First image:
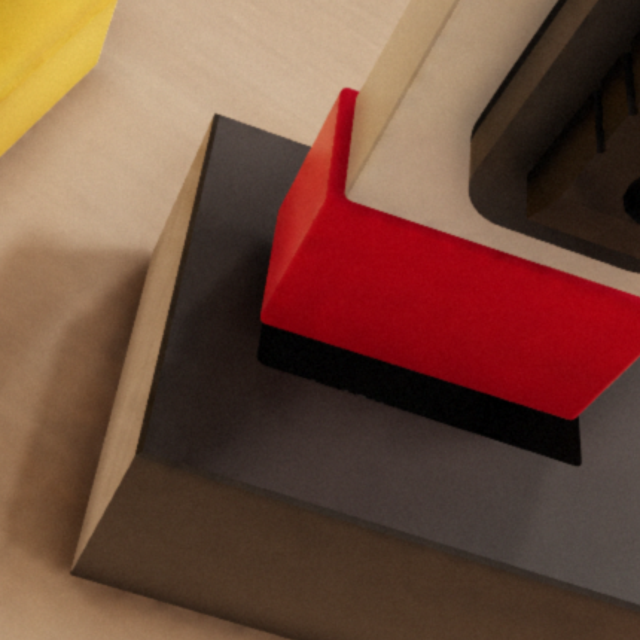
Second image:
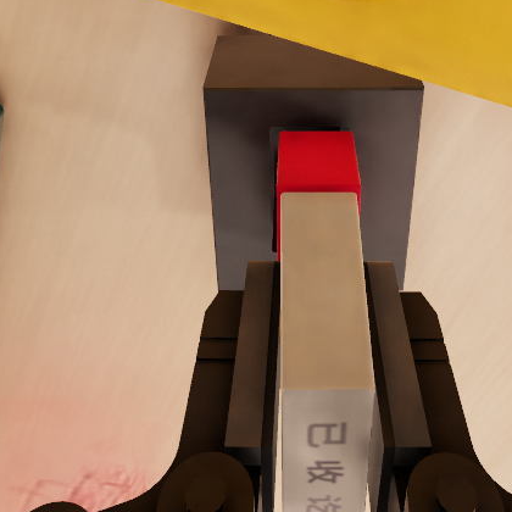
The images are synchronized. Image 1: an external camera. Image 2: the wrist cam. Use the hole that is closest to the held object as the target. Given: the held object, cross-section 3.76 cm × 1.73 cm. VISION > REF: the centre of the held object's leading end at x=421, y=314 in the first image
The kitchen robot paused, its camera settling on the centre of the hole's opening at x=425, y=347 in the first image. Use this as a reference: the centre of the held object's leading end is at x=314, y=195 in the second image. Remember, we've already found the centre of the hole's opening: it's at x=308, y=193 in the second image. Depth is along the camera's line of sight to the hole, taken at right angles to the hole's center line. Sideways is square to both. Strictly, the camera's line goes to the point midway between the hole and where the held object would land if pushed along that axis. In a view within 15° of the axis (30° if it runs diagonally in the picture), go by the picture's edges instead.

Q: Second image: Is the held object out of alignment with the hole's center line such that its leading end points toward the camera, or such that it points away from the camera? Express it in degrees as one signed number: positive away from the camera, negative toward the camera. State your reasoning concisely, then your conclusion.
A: Leading end at x=314, y=195
50 mm back along its center line: x=322, y=380
If it were straight, that would be at x=324, y=384
The difference has a component of 4.7 px toward the camera
At about 3.89 px/mm, that's 4.7 / 3.89 = 1.2 mm
Its rear end leans asin(1.2 / 50) = 1° that way, so its leading end points away from the camera
Answer: 1

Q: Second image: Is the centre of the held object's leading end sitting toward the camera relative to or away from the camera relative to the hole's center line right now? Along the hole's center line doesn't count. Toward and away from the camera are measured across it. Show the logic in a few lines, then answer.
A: The second image: leading end at x=314, y=195, hole at x=308, y=193
The first image: leading end at x=421, y=314, hole at x=425, y=347
Let g be the gap along the axis, d the offset away from the second image's camera, and s the offset to the right in the second image
s ≈ 1.5 mm
In the second image it looks 0.6 mm out along the axis: 0.63 g + 0.78 d - 0.01 s = 0.6
In the first image it looks -2.7 mm across the axis (right is positive): 0.86 d - 0.51 s = -2.7
Solving: g = 3.8 mm, d = -2.2 mm
Answer: toward

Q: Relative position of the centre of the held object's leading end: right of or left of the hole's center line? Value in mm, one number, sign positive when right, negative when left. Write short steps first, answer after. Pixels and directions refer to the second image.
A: Leading end at x=314, y=195, hole at x=308, y=193
Gap along the axis ≈ 3.7 mm
Pushed straight in, it lands at x=314, y=185
Its miss has a component of 6.1 px right
Scale that way ≈ 3.93 px/mm
Offset = 6.1 / 3.93 = 1.6 mm
Answer: 1.6

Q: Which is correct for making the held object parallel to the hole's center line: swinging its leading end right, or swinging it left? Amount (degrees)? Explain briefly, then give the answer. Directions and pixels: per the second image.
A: Leading end at x=314, y=195
50 mm back along its center line: x=322, y=380
If it were straight, that would be at x=324, y=384
The difference has a component of 2.2 px left
At about 5.83 px/mm, that's 2.2 / 5.83 = 0.4 mm
Its rear end leans asin(0.4 / 50) = 0° that way
Answer: 0 degrees

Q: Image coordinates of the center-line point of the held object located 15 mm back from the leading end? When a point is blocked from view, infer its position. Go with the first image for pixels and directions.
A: x=480, y=234

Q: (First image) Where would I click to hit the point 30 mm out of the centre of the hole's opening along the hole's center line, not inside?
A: x=560, y=182

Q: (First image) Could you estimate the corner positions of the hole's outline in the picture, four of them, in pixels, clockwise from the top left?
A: x=276, y=233, x=573, y=334, x=582, y=468, x=255, y=362

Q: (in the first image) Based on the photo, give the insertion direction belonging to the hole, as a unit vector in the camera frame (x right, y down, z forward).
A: [-0.31, 0.60, 0.74]

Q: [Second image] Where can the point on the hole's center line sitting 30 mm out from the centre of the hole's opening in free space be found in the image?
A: x=312, y=285

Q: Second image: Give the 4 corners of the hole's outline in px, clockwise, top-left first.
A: x=269, y=127, x=349, y=126, x=343, y=251, x=271, y=252

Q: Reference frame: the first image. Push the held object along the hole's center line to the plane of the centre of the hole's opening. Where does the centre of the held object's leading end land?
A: x=407, y=332

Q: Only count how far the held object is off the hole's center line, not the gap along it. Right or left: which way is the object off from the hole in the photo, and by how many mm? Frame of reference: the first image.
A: Left, 2.7 mm

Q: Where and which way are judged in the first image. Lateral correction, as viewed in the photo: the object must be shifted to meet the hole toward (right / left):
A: Right
